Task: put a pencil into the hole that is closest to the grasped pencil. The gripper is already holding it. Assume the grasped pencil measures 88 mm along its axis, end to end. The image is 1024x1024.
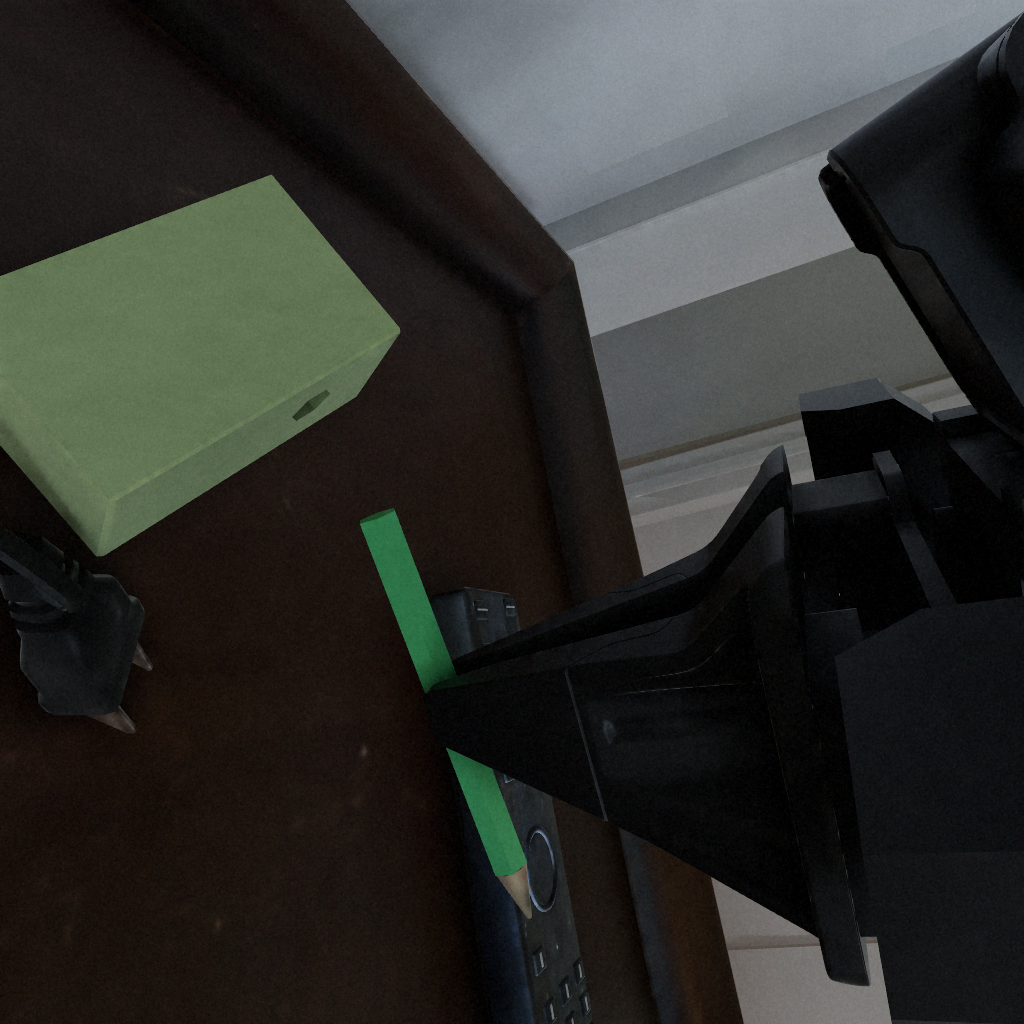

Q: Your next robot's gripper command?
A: Swing the pencil's tail end 19° right and 11° closer to the camera, pivoting on its leading end. Shift the pencil 3.7 mm right and 11.5 mm closer to the camera. Then guide it straight in.
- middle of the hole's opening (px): (311, 405)
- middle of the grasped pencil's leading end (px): (376, 515)
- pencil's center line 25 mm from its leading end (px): (423, 637)
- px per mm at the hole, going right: 5.9
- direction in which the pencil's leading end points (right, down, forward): [-0.32, -0.93, -0.18]
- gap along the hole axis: 20.8 mm
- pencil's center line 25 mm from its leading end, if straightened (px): (464, 618)
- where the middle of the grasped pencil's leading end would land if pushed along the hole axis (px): (303, 428)
